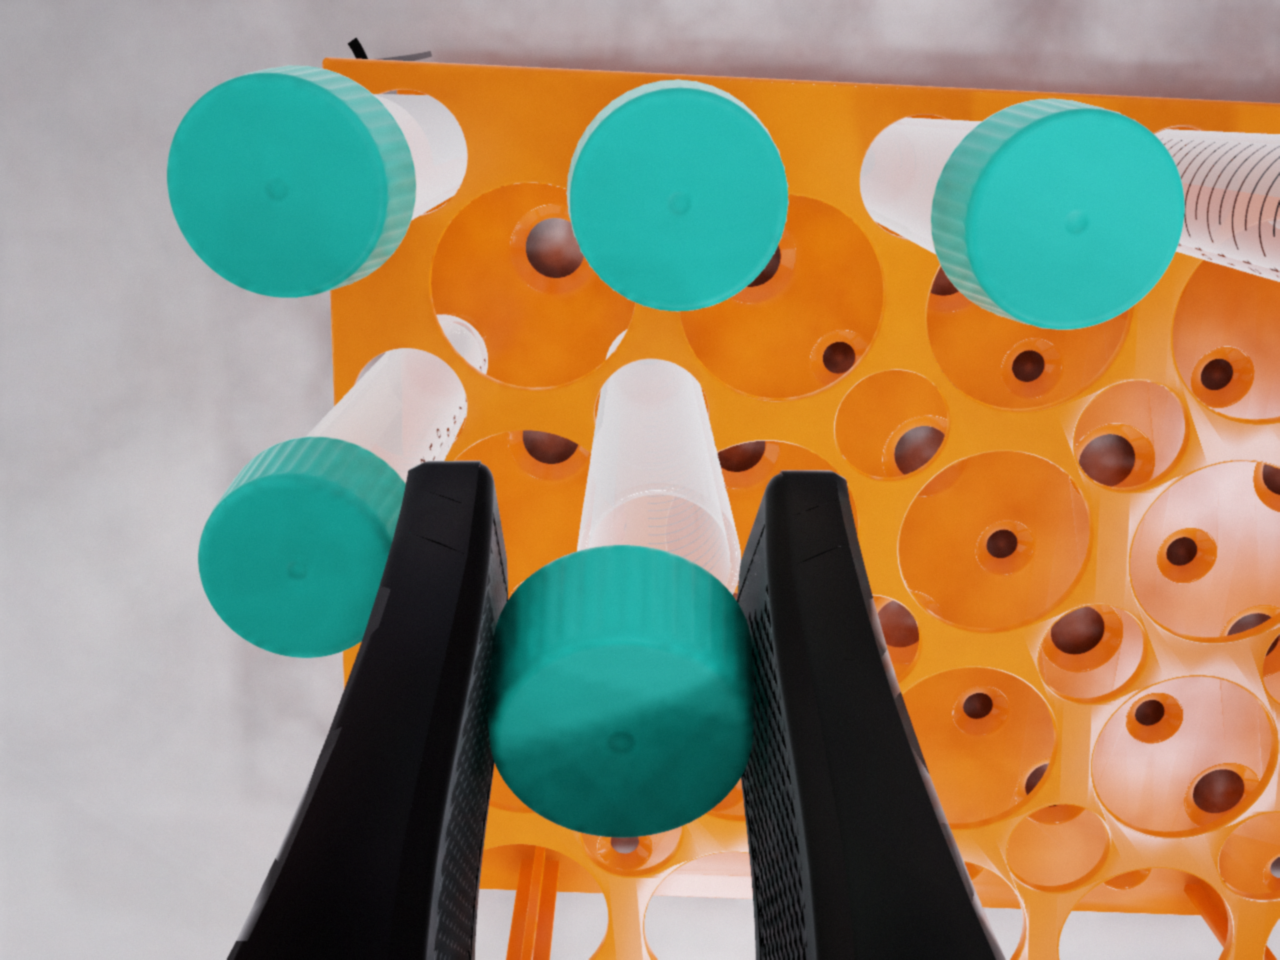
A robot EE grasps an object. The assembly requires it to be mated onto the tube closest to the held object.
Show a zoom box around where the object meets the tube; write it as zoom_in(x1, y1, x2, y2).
zoom_in(370, 380, 850, 860)
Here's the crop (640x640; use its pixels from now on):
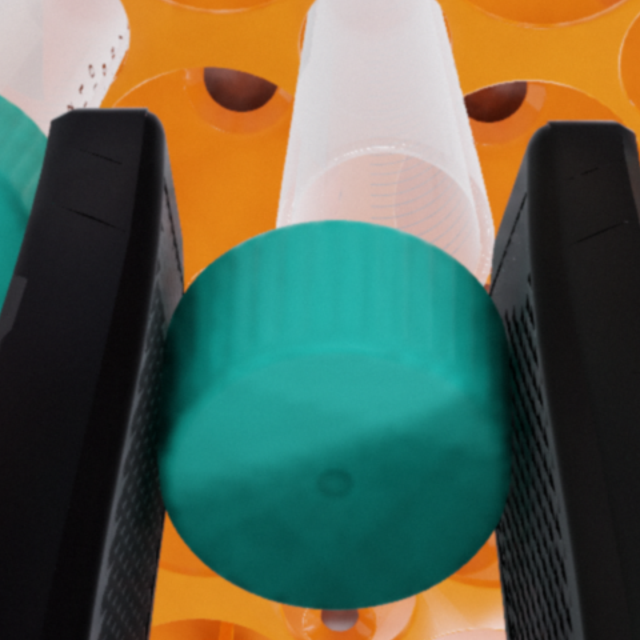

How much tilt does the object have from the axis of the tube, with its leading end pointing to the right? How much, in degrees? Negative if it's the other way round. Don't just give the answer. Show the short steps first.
Leading end at [336, 363]
10 mm back along its center line: [335, 471]
If it were straight, that would be at [334, 443]
The difference has a component of 0.3 px to the right
At about 17.78 px/mm, that's 0.3 / 17.78 = 0.0 mm
Its tail end leans asin(0.0 / 10) = 0° that way
Answer: 0

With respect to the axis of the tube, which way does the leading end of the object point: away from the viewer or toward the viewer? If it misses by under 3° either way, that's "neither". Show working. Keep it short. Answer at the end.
If it were straight, the object would be seen about 26° from end-on
It's seen about 37° from end-on
Its tail end leans 37 - 26 = 11° away from the viewer, so its leading end points toward the viewer
Answer: toward

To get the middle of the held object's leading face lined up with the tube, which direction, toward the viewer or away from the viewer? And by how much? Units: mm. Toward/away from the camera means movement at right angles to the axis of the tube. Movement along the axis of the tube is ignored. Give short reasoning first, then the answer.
Leading end at [336, 363], tube at [384, 243]
Gap along the axis ≈ 21.1 mm
Pushed straight on, it lands at [340, 238]
Its miss has a component of 5.6 px toward the viewer
Scale that way ≈ 12.45 px/mm
Offset = 5.6 / 12.45 = 0.4 mm
Answer: away, 0.4 mm

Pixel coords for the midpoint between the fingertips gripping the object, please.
[341, 166]

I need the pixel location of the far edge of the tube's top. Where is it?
[385, 344]

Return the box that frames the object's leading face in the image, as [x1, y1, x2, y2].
[165, 217, 508, 495]

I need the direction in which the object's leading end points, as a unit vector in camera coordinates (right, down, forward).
[0.00, -0.48, 0.88]

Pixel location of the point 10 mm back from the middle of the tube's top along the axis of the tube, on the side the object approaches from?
[387, 297]

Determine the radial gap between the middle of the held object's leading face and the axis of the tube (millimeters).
3.4 mm
